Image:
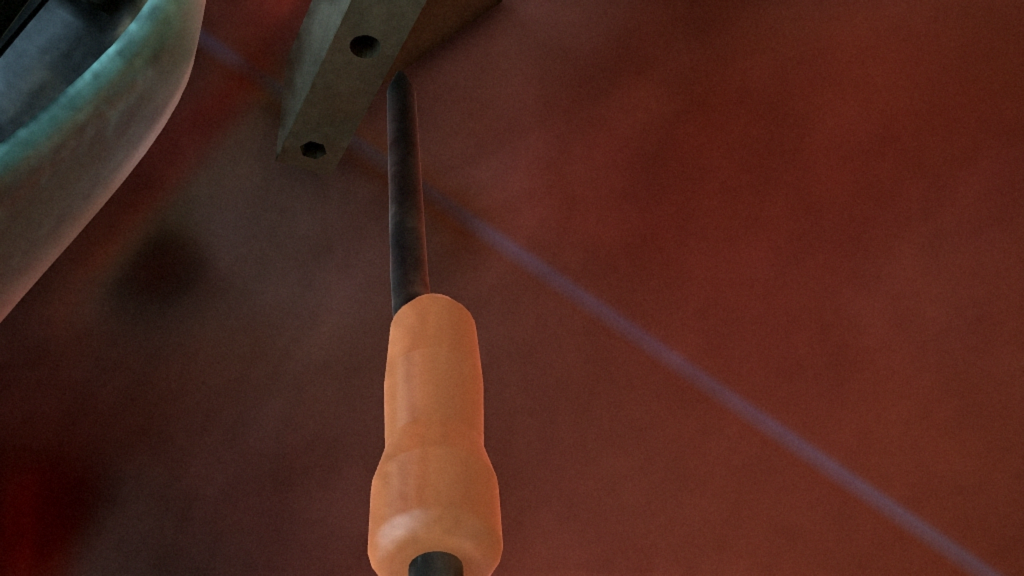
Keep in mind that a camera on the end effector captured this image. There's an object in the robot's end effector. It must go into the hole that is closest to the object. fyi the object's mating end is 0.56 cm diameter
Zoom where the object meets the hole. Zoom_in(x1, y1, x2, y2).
zoom_in(270, 20, 540, 290)
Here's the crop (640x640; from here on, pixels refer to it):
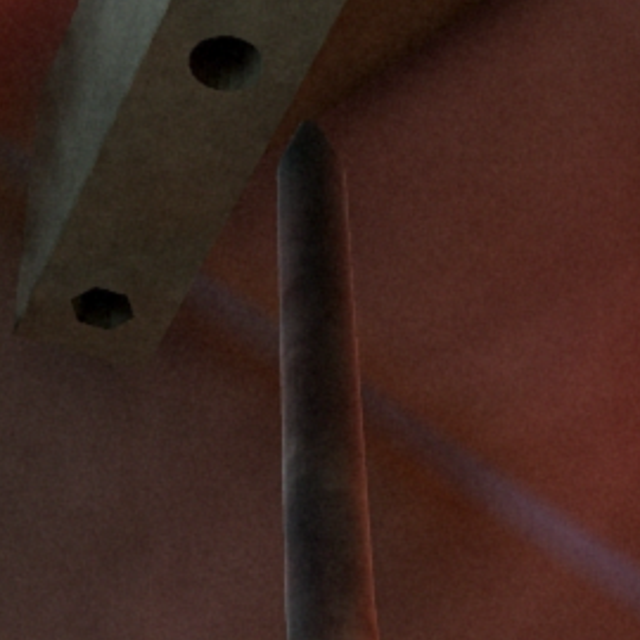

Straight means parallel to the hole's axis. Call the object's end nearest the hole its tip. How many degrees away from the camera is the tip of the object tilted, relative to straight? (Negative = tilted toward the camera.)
18°

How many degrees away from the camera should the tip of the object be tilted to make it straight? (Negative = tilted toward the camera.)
-18°

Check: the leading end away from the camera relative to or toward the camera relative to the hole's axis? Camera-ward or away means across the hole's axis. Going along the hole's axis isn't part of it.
away

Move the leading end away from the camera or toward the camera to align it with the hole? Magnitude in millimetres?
toward, 3 mm

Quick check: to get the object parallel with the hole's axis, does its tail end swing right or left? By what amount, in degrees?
left, 1 degree
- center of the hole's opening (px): (226, 64)
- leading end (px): (309, 130)
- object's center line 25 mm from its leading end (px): (311, 279)
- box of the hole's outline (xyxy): [188, 35, 263, 91]
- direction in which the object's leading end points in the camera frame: [-0.09, -0.62, 0.78]
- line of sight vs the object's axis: 26 degrees
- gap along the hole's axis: 4 mm
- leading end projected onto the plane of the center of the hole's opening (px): (310, 93)
